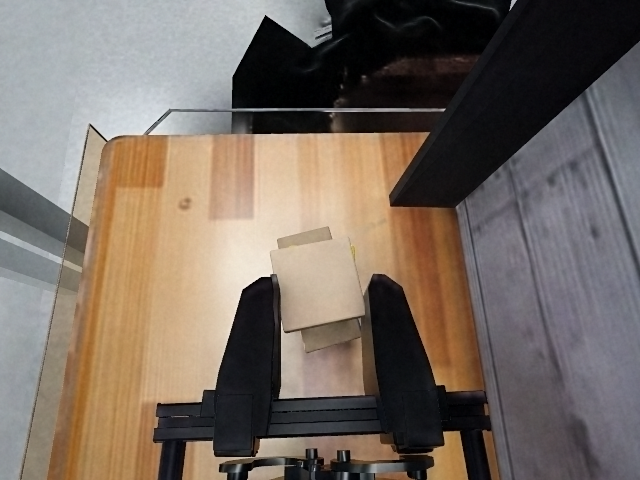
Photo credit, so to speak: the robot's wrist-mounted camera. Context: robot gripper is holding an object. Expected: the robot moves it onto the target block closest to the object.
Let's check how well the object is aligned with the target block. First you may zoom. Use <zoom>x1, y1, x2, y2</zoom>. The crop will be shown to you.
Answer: <zoom>200, 170, 400, 370</zoom>
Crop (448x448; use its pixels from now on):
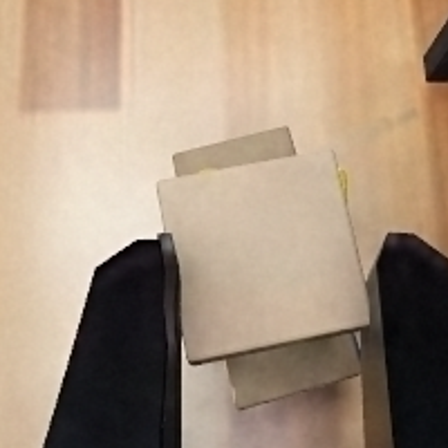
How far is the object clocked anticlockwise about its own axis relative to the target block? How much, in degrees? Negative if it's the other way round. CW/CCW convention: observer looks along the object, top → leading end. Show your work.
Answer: Across its leading end, its midline runs from (174, 281) to (341, 248)
Matched to the target block, that would run from (173, 265) to (343, 263)
So it's rolled about 11° anticlockwise
Final answer: +11
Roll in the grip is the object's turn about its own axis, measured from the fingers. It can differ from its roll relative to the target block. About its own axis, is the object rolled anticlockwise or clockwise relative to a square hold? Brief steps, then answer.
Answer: Across its leading end, its midline runs from (174, 281) to (341, 248)
Square in the fingers, that would run from (173, 265) to (343, 264)
So it's rolled about 11° anticlockwise
Final answer: anticlockwise
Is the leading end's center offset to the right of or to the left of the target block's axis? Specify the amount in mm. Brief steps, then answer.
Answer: Leading end at (259, 264), target block at (274, 236)
Gap along the axis ≈ 13.7 mm
Pushed straight on, it lands at (255, 278)
Its miss has a component of 18.9 px to the left
Scale that way ≈ 5.25 px/mm
Offset = 18.9 / 5.25 = 3.6 mm
Final answer: left, 3.6 mm
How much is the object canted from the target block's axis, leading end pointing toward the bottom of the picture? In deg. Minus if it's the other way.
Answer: -2
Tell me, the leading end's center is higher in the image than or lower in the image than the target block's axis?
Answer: lower
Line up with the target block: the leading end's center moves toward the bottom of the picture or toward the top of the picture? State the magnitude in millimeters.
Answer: up, 8.1 mm
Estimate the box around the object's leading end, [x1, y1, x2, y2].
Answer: [160, 169, 360, 367]
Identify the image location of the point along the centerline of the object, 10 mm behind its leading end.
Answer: (262, 255)
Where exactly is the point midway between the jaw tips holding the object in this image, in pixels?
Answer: (272, 256)
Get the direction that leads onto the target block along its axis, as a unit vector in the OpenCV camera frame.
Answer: [-0.06, 0.30, 0.95]
